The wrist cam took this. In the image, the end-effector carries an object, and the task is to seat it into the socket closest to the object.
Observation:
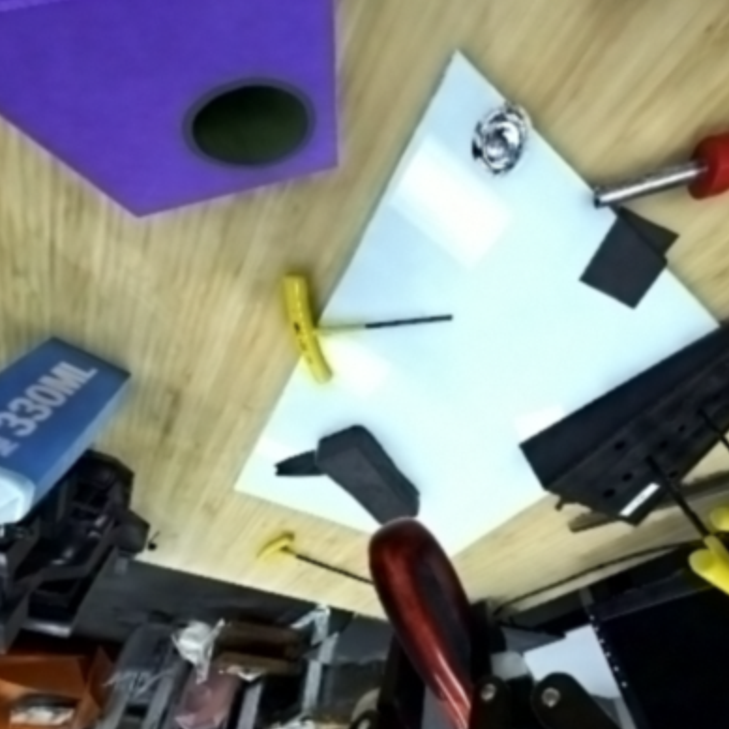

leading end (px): (389, 524)
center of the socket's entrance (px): (254, 131)
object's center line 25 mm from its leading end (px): (414, 577)
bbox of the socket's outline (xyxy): [192, 85, 307, 165]
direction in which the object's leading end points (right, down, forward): [-0.42, -0.91, -0.08]
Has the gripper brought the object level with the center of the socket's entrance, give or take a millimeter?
no
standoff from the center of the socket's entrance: 142.2 mm
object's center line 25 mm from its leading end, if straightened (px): (408, 575)
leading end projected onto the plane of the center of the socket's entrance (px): (245, 132)
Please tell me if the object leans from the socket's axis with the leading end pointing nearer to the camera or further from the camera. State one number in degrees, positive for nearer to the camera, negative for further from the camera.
-9.7
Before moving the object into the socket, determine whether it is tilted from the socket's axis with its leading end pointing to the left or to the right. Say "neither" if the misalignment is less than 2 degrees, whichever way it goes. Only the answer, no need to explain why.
left
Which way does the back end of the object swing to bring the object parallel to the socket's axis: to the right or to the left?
left
